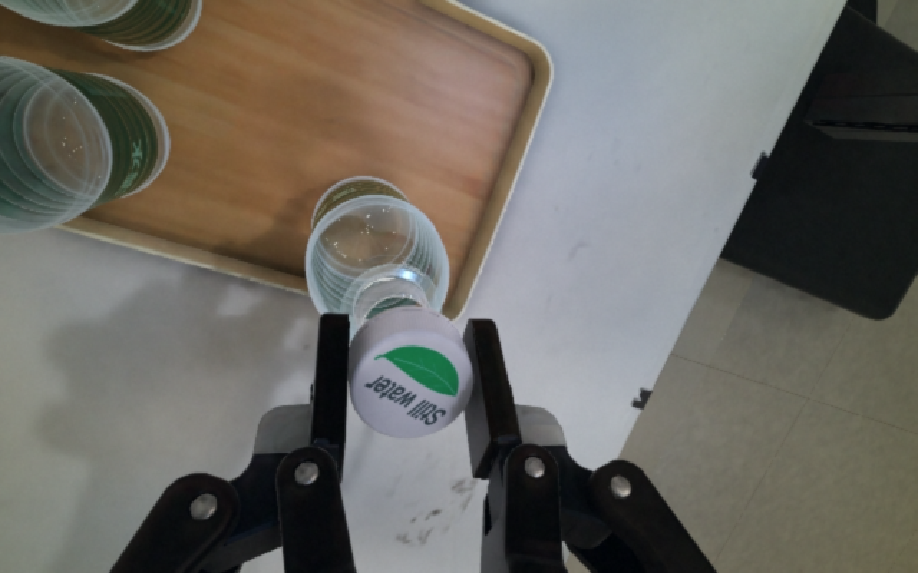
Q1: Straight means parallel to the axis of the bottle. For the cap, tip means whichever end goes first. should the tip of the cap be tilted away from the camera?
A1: yes

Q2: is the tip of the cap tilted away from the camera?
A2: no

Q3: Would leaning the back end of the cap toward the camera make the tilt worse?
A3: No
